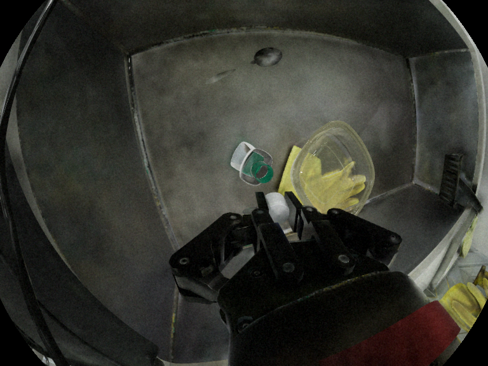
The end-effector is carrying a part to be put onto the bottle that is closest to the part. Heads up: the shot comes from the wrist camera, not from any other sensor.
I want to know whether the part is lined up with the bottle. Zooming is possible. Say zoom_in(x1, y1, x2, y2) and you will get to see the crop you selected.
zoom_in(220, 130, 320, 230)
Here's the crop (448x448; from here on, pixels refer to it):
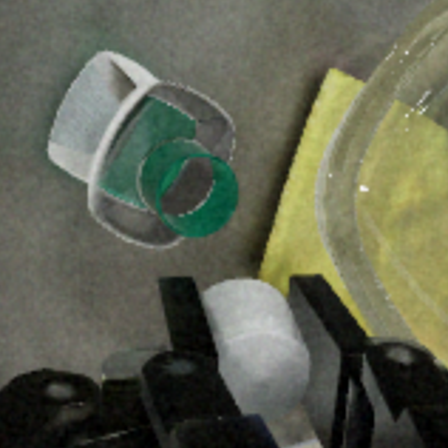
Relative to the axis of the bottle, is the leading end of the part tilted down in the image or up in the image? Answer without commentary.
Up
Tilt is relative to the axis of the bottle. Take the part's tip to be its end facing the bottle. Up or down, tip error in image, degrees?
Up 11°
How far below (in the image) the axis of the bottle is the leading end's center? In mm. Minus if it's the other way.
+19.3
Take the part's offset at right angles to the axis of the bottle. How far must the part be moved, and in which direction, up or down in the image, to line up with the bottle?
19.3 mm up
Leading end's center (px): (236, 326)
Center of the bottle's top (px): (198, 196)
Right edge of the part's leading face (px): (290, 325)
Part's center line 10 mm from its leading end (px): (246, 355)
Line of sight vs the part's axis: 36°
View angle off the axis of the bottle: 23°
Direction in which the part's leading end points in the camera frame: [-0.06, -0.47, 0.88]
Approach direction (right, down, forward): [-0.20, -0.29, 0.94]
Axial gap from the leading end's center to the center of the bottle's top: 31.5 mm
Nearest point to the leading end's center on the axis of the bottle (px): (245, 235)
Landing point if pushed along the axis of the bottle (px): (192, 275)
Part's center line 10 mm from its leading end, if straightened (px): (253, 346)
